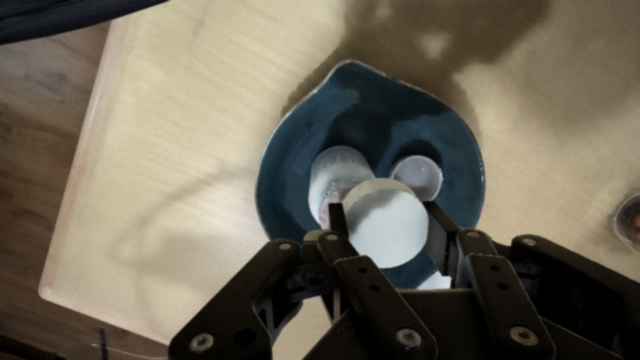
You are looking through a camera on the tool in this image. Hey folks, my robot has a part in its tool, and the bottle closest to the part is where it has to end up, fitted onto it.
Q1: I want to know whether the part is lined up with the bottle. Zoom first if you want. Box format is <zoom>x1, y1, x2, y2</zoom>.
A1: <zoom>290, 110, 480, 300</zoom>
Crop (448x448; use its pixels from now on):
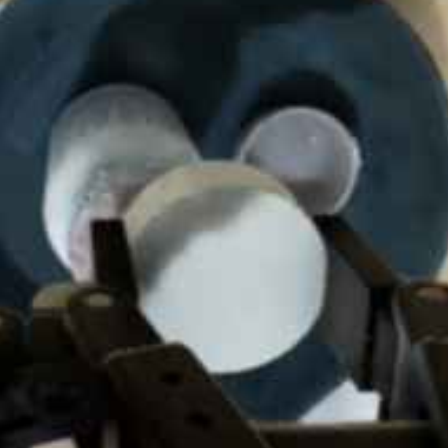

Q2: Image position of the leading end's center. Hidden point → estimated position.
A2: x=211, y=250

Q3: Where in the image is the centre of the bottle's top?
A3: x=138, y=249

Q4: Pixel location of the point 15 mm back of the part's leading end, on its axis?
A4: x=223, y=279

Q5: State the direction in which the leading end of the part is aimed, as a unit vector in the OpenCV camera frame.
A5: [0.00, -0.30, 0.95]

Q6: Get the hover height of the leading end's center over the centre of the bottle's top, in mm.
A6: 19.1 mm

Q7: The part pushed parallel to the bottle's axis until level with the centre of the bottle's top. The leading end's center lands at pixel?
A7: x=198, y=218

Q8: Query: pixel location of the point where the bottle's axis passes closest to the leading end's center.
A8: x=145, y=284

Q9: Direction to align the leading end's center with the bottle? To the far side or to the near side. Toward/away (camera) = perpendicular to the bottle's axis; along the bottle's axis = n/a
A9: far side

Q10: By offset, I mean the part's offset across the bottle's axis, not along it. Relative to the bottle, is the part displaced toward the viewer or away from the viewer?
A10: Toward the viewer
